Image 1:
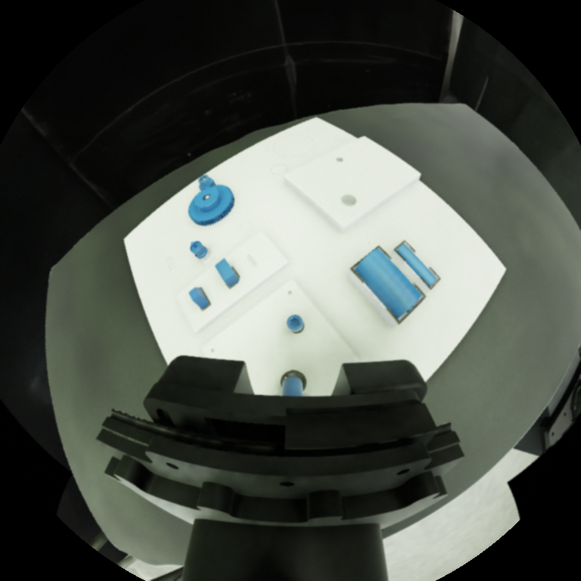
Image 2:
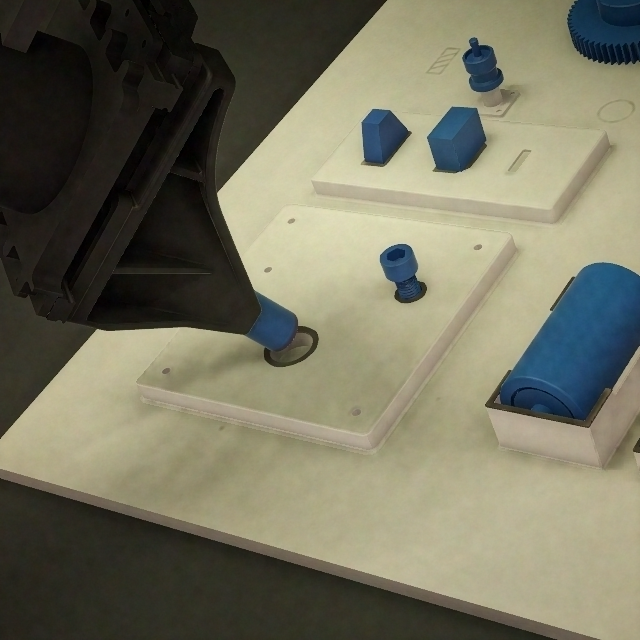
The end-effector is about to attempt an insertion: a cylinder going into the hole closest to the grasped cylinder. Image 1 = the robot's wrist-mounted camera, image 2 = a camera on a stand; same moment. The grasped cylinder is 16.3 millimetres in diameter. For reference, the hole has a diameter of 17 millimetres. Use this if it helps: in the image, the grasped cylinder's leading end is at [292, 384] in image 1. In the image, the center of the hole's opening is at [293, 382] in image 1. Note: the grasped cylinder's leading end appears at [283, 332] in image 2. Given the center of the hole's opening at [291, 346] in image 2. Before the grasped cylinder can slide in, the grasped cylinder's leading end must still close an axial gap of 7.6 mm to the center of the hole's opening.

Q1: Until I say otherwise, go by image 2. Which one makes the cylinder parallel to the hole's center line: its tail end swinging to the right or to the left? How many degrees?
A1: Right, 27°
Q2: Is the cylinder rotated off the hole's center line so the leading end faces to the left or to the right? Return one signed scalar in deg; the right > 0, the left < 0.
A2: 27
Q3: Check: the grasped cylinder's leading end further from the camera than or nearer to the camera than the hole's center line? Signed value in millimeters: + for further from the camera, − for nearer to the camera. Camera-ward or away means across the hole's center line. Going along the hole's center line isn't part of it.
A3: 0.2
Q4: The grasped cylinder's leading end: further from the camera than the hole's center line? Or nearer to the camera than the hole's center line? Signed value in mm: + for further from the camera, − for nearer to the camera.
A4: 0.2
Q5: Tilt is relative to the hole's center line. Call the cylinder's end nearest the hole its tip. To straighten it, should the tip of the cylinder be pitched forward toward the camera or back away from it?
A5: The tip should be pitched forward toward the camera.
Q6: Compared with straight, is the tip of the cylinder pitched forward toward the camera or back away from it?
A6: The tip is pitched back away from the camera.
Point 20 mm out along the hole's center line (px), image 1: [290, 384]
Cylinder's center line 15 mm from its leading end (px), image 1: [292, 394]
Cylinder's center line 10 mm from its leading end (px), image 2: [264, 321]
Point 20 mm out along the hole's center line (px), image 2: [273, 307]
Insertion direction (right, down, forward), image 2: [0.32, 0.73, 0.60]
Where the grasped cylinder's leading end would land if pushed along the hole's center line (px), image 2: [289, 346]
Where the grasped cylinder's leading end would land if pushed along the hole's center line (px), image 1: [293, 383]
